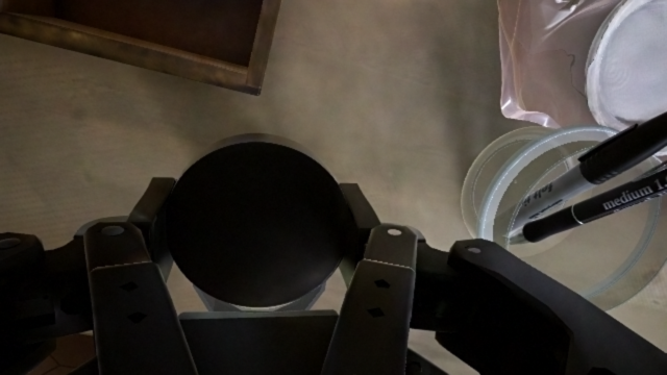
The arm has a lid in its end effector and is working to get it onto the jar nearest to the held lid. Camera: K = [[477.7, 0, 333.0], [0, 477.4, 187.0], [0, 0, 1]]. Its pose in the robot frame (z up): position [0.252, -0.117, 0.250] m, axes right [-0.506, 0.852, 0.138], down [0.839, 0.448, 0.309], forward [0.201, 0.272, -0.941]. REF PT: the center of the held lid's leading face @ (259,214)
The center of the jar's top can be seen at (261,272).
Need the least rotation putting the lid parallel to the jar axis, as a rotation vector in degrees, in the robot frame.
[1, 0, 0]
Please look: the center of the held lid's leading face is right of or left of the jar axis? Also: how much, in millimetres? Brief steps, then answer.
Leading end at (259,214), jar at (261,272)
Gap along the axis ≈ 8.0 mm
Pushed straight on, it lands at (259,205)
Its miss has a component of 2.6 px left
Scale that way ≈ 3.06 px/mm
Offset = 2.6 / 3.06 = 0.8 mm
Answer: Left, 0.8 mm
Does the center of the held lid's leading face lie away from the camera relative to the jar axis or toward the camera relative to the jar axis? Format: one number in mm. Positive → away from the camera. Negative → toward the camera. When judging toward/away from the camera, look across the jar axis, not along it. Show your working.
Leading end at (259,214), jar at (261,272)
Gap along the axis ≈ 8.0 mm
Pushed straight on, it lands at (259,205)
Its miss has a component of 67.2 px toward the camera
Scale that way ≈ 2.77 px/mm
Offset = 67.2 / 2.77 = 24.3 mm
Answer: -24.3
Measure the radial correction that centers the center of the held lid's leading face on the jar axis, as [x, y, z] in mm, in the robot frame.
[21.1, 11.9, 0.0]
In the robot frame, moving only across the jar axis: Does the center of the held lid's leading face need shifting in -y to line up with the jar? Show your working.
Move right ≈ 0.8 mm, along [-0.46, 0.89, 0.00]
Move away from the camera ≈ 24.2 mm, along [0.89, 0.46, 0.00]
y: 0.8 × 0.89 + 24.2 × 0.46 = 11.8 mm
Answer: No
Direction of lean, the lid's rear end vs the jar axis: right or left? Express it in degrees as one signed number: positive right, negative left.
1
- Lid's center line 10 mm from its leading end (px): (259,227)
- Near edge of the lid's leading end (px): (260,130)
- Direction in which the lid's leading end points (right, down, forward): [-0.15, -0.32, 0.93]
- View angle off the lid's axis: 22 deg
